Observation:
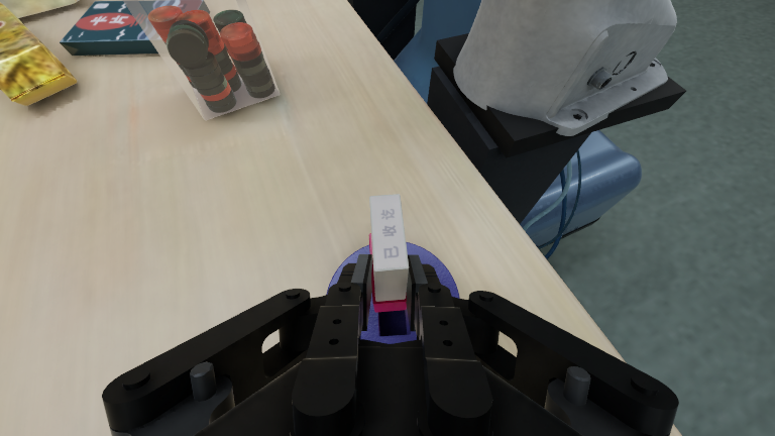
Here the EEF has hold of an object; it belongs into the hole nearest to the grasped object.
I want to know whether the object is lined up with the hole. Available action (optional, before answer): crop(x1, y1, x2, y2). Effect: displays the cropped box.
crop(300, 170, 480, 350)
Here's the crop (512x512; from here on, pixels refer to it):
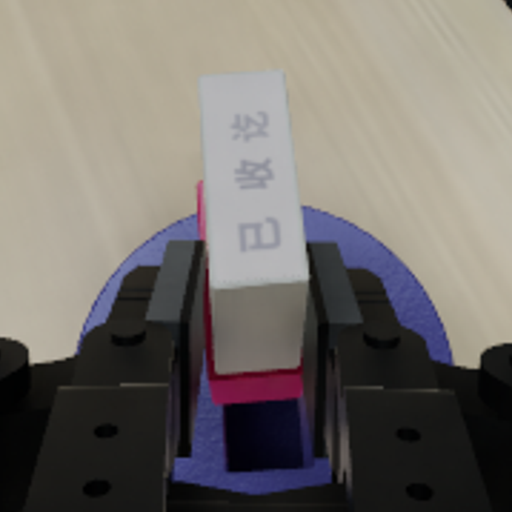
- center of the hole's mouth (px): (263, 373)
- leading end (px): (249, 306)
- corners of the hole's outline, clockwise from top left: (217, 289), (298, 284), (315, 467), (224, 473)
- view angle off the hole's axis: 14 deg
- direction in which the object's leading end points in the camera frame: [0.00, 0.47, 0.89]
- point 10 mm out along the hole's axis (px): (264, 361)
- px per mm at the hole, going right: 4.6
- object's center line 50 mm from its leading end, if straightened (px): (248, 201)
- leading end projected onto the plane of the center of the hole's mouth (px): (249, 328)
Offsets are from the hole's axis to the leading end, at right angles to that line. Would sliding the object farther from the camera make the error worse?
Yes
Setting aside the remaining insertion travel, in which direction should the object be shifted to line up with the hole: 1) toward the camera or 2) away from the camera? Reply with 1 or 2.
1
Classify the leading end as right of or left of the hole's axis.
left
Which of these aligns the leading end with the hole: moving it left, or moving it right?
right
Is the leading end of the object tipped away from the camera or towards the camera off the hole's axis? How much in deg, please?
away, 2 deg
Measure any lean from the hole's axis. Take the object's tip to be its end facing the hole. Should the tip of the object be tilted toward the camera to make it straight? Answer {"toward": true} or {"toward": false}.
{"toward": true}
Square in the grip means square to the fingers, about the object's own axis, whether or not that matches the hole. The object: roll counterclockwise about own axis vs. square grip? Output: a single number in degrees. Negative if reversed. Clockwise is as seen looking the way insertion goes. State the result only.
5
